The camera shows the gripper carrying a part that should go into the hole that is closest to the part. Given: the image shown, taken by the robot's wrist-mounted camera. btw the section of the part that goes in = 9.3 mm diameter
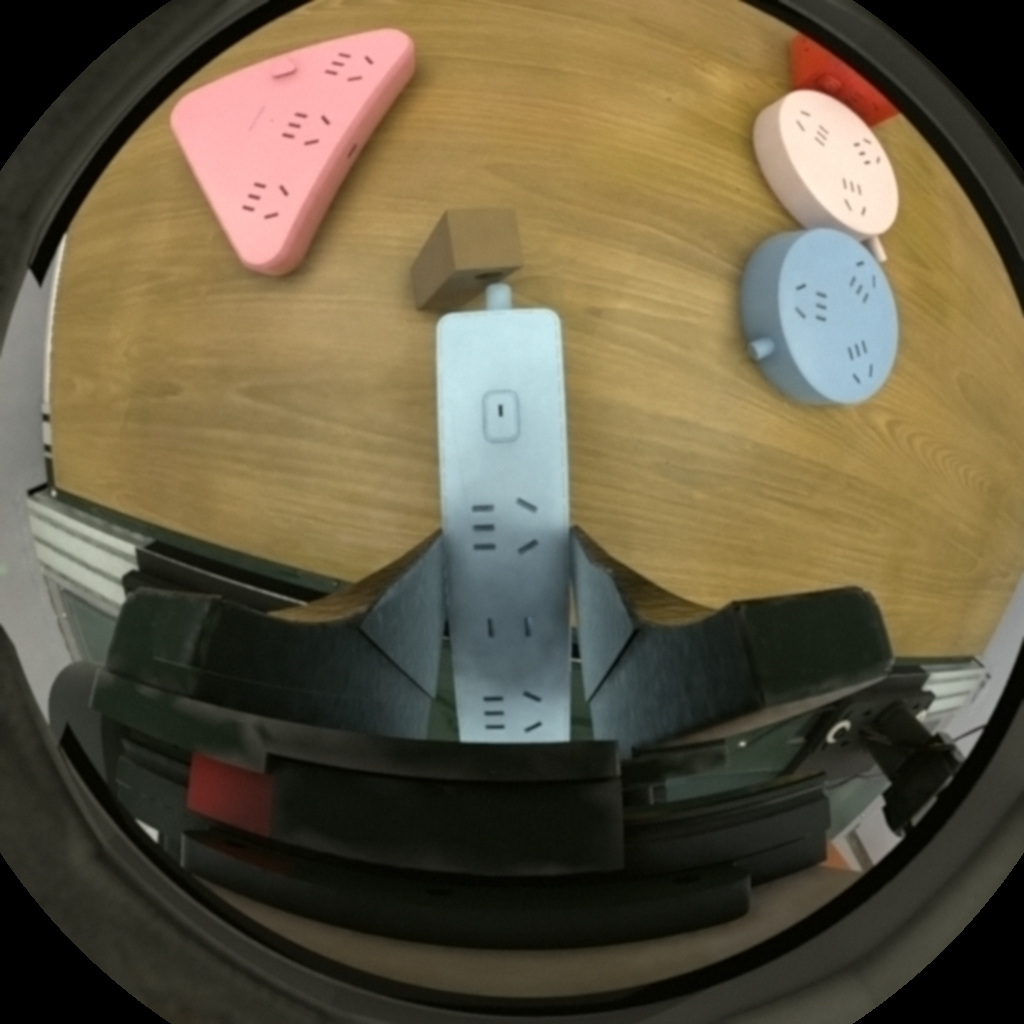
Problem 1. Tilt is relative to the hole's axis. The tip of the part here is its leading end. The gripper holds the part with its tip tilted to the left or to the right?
The tip is tilted to the right.

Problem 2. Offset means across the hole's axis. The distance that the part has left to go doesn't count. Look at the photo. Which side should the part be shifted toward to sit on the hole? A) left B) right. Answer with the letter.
A

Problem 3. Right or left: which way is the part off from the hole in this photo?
It's off to the right.

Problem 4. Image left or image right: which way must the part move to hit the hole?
Image left

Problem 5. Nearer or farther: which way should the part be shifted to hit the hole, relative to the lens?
Nearer

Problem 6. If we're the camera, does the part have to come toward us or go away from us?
toward us

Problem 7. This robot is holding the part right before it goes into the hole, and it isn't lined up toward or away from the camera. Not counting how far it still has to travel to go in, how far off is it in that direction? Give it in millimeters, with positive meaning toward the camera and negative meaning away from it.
-9.0 mm

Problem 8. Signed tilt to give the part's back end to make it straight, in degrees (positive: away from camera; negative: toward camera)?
+14.5°
